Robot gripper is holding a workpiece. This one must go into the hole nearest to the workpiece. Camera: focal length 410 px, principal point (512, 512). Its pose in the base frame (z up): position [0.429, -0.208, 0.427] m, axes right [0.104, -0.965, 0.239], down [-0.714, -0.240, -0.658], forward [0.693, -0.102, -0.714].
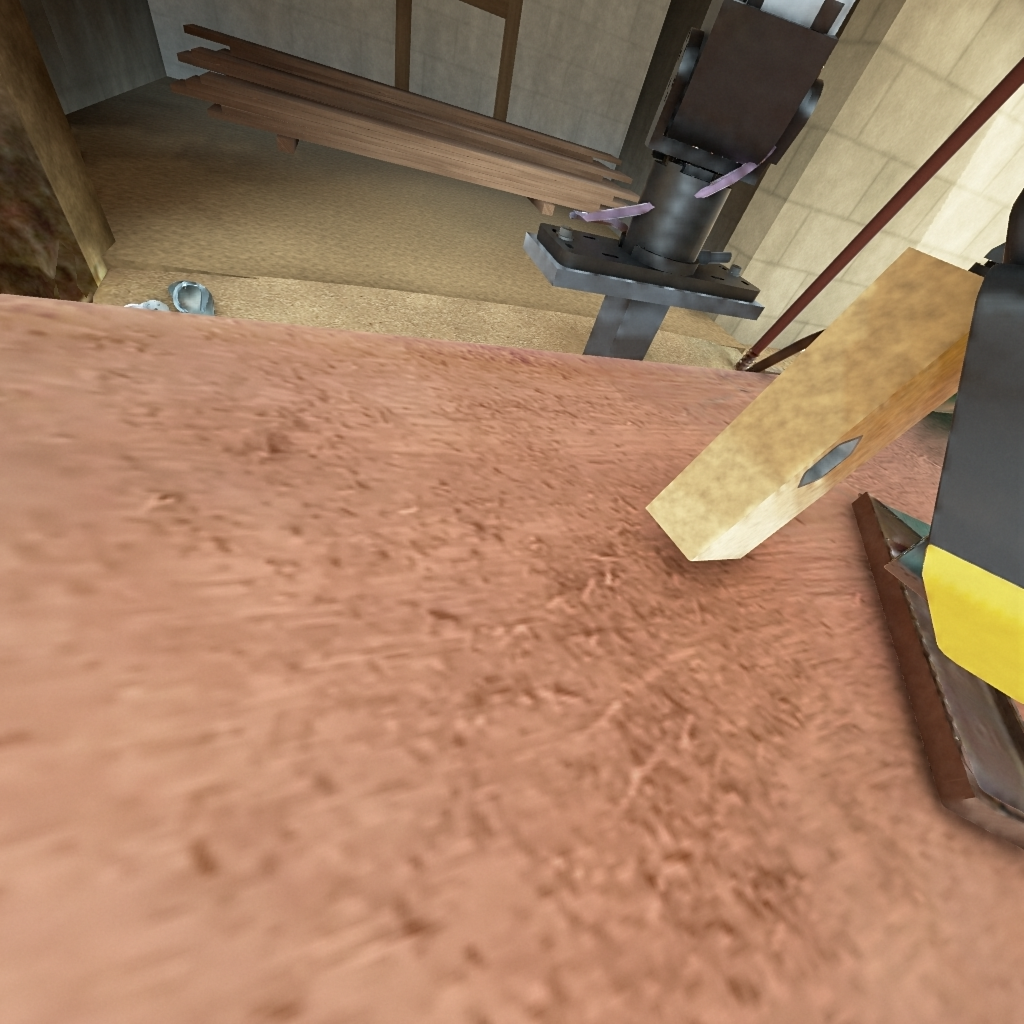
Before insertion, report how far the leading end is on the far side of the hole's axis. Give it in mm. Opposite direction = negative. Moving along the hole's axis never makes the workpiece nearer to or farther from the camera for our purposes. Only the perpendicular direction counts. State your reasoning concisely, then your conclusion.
Leading end at (910, 547), hole at (828, 462)
Gap along the axis ≈ 26.0 mm
Pushed straight in, it lands at (809, 465)
Its miss has a component of 10.3 px towards the camera
Scale that way ≈ 1.01 px/mm
Offset = 10.3 / 1.01 = 10.2 mm
=> -10.2
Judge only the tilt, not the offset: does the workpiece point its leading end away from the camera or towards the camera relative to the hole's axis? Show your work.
If it were straight, the workpiece would be seen about 88° from end-on
It's seen about 92° from end-on
Its back end leans 92 - 88 = 4° away from the camera, so its leading end points towards the camera
=> Towards
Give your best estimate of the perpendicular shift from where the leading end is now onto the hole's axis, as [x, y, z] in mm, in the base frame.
[5.7, -8.9, -1.0]
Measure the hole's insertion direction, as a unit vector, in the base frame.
[0.84, 0.54, 0.00]
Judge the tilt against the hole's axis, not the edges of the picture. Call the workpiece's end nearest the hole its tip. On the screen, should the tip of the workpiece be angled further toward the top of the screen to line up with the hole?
Yes
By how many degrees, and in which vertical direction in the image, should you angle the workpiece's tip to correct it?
3° up
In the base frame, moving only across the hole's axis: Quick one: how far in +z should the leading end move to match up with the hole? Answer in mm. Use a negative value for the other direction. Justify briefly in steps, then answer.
Move down in the image ≈ -3.0 mm, along [-0.20, 0.32, -0.93]
Move away from the camera ≈ 10.1 mm, along [0.50, -0.78, -0.38]
z: -3.0 × -0.93 + 10.1 × -0.38 = -1.0 mm
=> -1.0
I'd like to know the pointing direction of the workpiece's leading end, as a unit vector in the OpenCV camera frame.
[-0.51, -0.70, 0.51]
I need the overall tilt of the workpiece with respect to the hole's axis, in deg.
5
